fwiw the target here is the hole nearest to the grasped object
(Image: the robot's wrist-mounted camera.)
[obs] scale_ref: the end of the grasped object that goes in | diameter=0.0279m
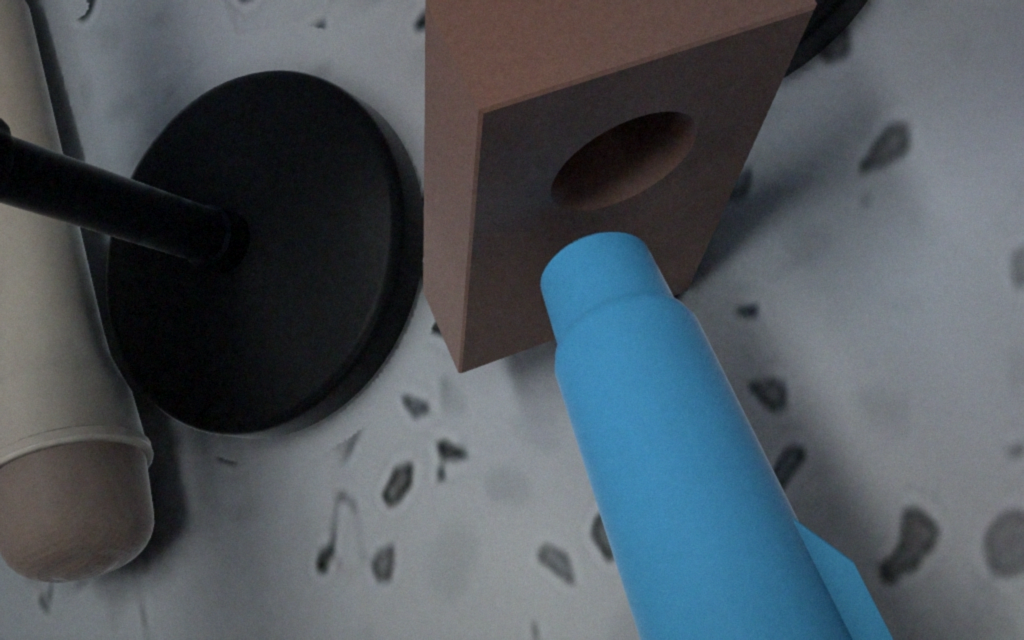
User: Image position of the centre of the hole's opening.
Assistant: (624, 163)
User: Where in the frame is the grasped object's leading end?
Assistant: (593, 266)
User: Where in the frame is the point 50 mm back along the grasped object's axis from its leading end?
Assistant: (679, 475)
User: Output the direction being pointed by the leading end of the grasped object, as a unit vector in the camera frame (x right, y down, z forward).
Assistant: [-0.26, -0.76, 0.59]
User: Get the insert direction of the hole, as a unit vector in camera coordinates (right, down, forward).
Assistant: [-0.39, -0.84, 0.37]
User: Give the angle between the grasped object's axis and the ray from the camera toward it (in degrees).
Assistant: 53 degrees
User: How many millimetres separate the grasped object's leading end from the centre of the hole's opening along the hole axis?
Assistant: 11.8 mm
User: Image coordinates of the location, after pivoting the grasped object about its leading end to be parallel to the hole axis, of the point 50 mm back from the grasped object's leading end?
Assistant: (705, 490)
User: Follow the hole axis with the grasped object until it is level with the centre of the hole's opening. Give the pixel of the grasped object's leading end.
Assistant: (569, 218)
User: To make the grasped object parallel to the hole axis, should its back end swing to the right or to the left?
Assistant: Right
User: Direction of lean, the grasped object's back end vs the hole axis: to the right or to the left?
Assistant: Left
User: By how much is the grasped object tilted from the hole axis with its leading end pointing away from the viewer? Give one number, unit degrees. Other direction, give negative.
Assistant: 16
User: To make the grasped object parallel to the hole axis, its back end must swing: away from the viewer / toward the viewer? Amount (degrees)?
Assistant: Away, 16 degrees
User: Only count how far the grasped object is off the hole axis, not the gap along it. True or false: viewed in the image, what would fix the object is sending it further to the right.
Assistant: True
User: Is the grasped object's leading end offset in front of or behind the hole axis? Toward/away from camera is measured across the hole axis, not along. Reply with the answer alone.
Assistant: Behind
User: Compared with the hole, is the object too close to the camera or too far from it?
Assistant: Too far
